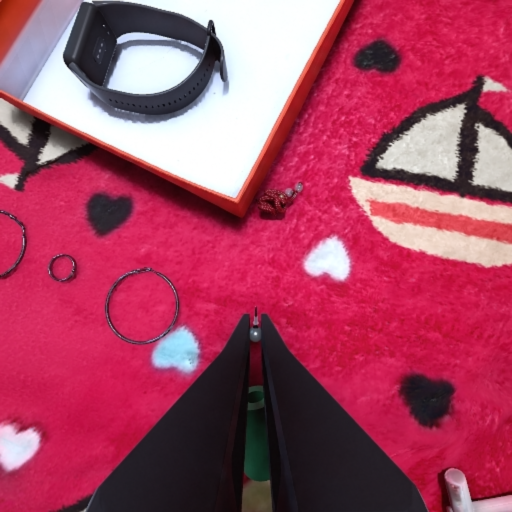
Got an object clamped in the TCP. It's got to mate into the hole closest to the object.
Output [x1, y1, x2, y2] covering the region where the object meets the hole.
[190, 280, 350, 440]
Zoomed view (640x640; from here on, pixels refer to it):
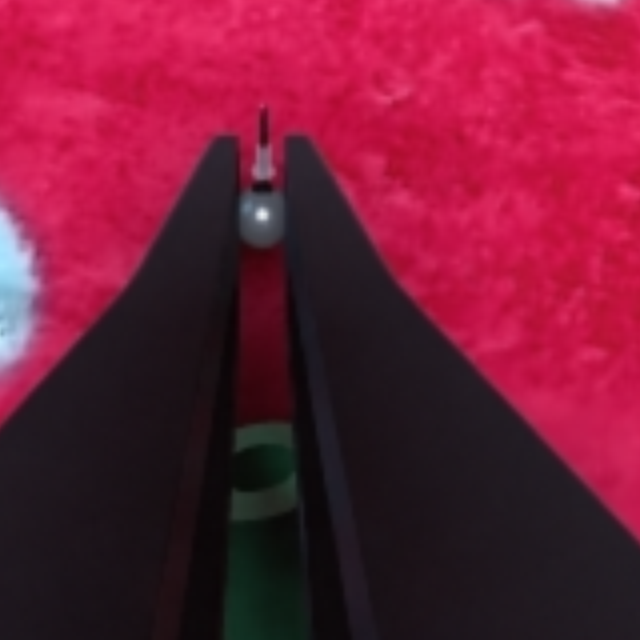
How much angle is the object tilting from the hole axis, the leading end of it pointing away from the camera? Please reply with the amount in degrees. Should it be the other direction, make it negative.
+14
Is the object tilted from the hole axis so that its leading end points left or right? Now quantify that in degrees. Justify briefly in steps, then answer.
Leading end at (261, 243)
10 mm back along its center line: (263, 168)
If it were straight, that would be at (250, 163)
The difference has a component of 11.7 px right
At about 8.03 px/mm, that's 11.7 / 8.03 = 1.5 mm
Its back end leans asin(1.5 / 10) = 9° that way, so its leading end points left
Answer: 9 degrees left
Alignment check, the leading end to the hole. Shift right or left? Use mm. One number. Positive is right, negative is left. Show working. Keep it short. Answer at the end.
Leading end at (261, 243), hole at (259, 466)
Gap along the axis ≈ 25.8 mm
Pushed straight in, it lands at (291, 458)
Its miss has a component of 33.8 px right
Scale that way ≈ 8.23 px/mm
Offset = 33.8 / 8.23 = 4.1 mm
Answer: -4.1
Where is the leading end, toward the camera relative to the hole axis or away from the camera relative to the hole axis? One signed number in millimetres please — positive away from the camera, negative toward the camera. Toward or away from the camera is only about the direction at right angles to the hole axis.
+0.4
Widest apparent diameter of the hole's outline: 80 px
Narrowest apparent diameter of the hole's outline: 45 px
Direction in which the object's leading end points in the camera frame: [-0.02, 0.99, 0.15]
